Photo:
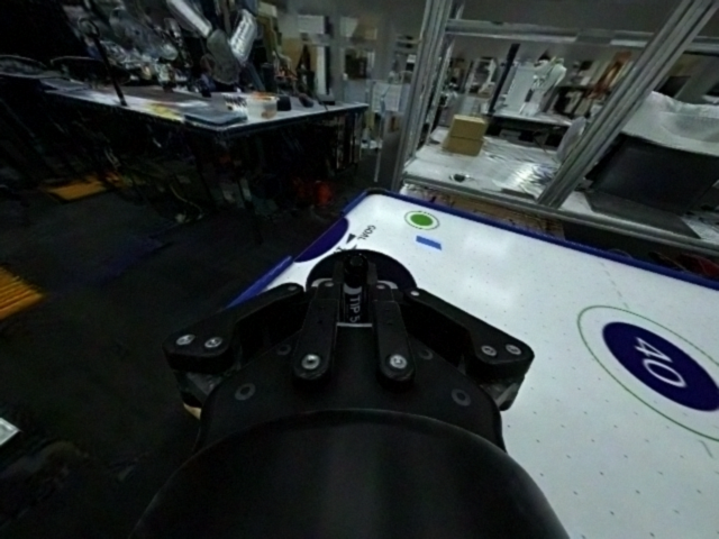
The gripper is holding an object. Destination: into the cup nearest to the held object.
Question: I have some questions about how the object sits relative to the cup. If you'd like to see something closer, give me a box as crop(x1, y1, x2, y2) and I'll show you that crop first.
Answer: crop(200, 210, 450, 460)
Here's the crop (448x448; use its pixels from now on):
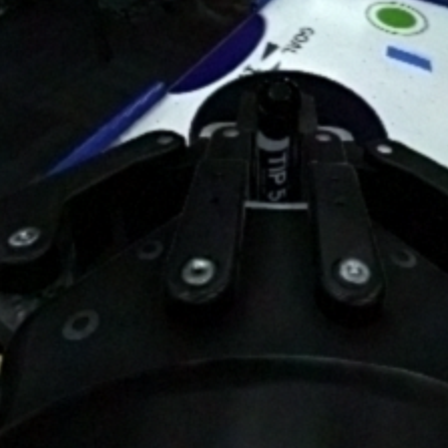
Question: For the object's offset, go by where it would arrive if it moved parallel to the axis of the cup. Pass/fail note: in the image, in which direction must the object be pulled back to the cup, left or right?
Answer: Right
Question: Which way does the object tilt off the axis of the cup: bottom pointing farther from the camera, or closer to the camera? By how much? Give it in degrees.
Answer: Farther, 18°
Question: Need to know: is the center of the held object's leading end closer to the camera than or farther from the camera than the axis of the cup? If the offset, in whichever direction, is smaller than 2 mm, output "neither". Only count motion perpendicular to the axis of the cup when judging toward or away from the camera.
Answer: neither
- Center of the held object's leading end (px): x=276, y=124
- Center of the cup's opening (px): x=290, y=131
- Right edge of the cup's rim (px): x=386, y=142
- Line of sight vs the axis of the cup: 42°
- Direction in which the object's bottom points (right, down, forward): [-0.06, 0.47, 0.88]
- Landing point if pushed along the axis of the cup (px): x=275, y=131
